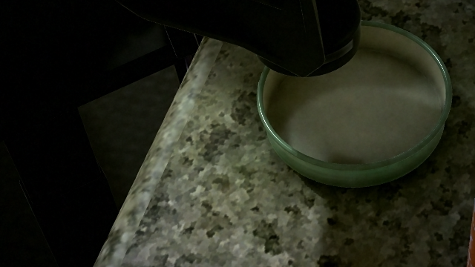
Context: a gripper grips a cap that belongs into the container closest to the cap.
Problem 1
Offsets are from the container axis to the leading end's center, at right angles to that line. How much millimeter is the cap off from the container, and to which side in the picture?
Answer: 16.3 mm to the left
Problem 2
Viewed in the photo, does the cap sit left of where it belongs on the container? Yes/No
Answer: Yes
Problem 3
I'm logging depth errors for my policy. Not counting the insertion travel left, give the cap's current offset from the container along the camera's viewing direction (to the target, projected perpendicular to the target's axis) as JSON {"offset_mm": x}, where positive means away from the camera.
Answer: {"offset_mm": 9.4}
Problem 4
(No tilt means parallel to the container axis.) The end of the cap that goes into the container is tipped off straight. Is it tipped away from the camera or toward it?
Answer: toward
